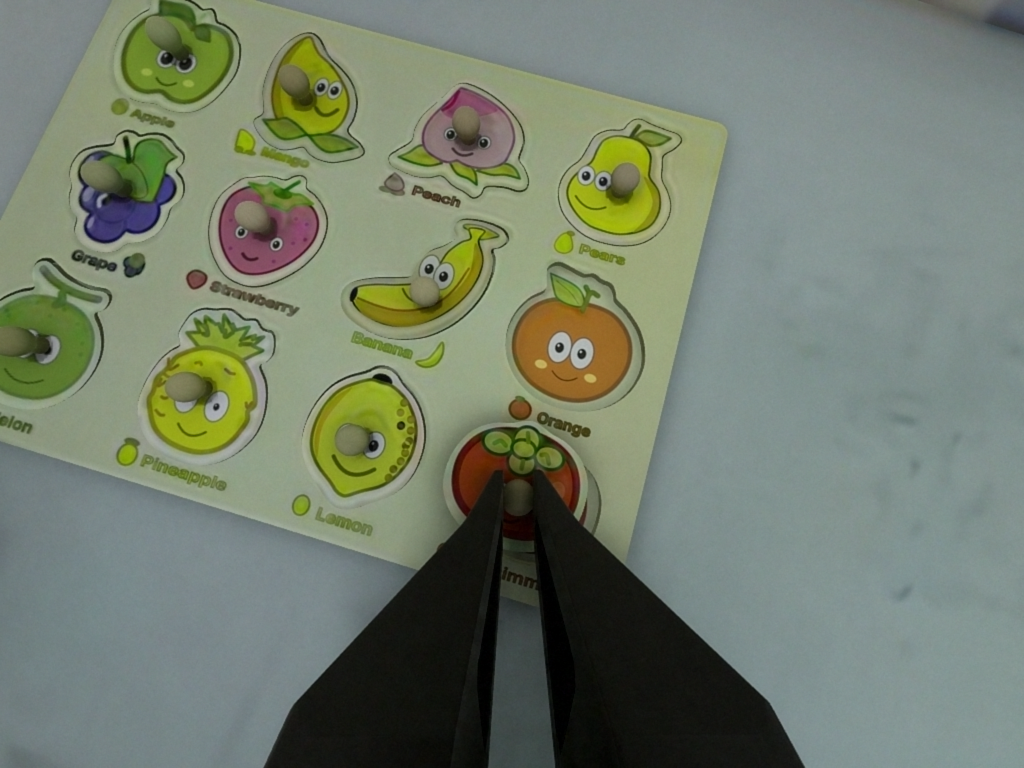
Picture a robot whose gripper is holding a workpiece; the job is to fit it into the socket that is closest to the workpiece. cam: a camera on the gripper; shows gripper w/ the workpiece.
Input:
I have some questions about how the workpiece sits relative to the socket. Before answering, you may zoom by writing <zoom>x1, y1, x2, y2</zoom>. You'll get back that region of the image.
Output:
<zoom>350, 340, 670, 660</zoom>
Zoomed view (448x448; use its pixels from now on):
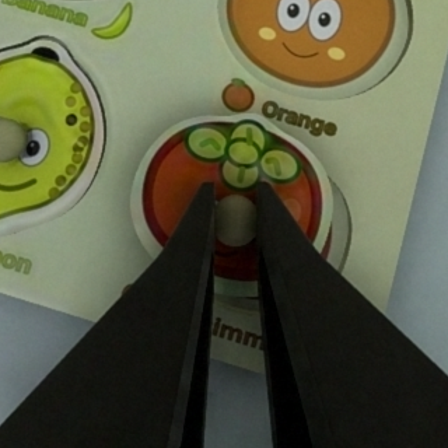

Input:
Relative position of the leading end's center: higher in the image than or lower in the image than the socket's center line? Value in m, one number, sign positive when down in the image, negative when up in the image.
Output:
-0.010
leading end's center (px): (231,198)
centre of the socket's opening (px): (255,229)
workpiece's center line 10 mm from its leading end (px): (231,206)
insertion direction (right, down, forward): [-0.01, 0.11, 0.99]
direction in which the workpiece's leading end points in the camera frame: [0.00, 0.11, 0.99]
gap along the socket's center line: 0.006 m
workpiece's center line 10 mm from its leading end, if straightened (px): (232,207)
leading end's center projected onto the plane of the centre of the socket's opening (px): (231,194)
